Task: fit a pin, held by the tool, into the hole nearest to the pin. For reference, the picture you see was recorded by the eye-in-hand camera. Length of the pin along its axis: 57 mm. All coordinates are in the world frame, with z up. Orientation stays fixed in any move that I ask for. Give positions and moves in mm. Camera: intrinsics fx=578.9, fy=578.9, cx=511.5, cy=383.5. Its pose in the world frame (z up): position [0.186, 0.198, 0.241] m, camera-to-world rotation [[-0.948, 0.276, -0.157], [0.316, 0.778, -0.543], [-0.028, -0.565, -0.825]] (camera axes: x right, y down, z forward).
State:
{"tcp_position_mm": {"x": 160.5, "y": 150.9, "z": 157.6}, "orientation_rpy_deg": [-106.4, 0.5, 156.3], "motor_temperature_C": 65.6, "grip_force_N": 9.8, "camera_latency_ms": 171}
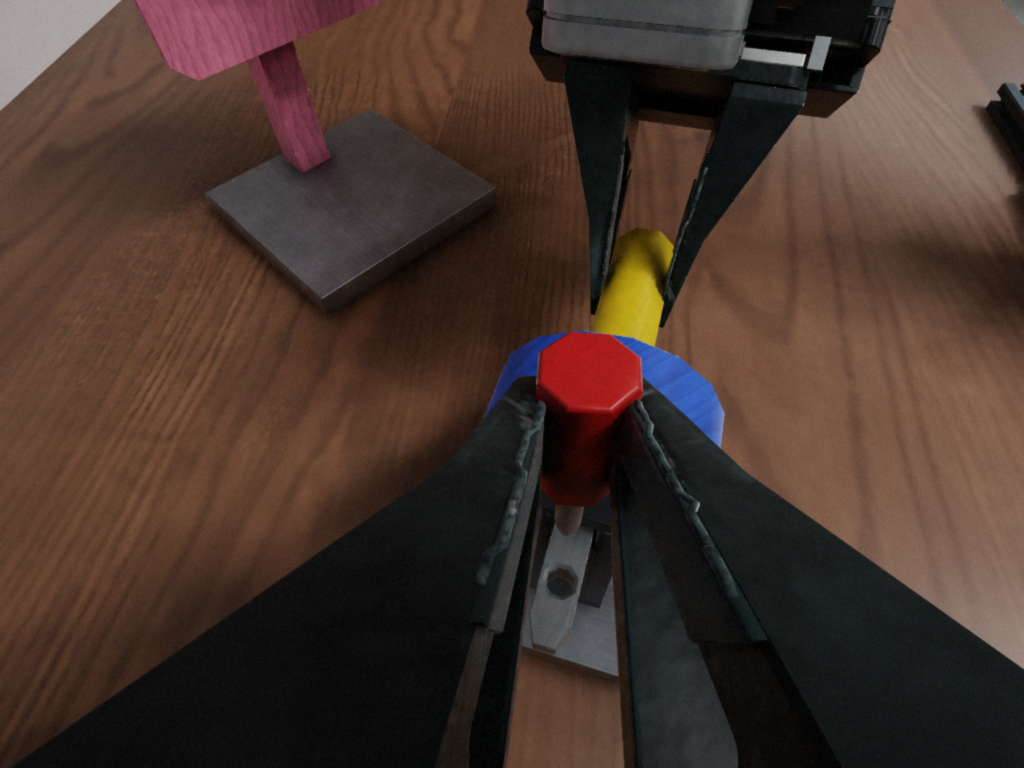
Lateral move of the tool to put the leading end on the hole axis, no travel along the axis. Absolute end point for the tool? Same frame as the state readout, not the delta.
{"x": 161.6, "y": 153.4, "z": 157.6}
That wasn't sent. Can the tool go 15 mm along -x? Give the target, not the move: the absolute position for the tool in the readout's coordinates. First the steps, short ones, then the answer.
Now at {"x": 160.5, "y": 150.9, "z": 157.6}
Move by {"x": -15.0, "y": 0.0, "z": 0.0}
x: 160.5 - 15.0 = 145.5
y: 150.9 + 0.0 = 150.9
z: 157.6 + 0.0 = 157.6
Final answer: {"x": 145.5, "y": 150.9, "z": 157.6}
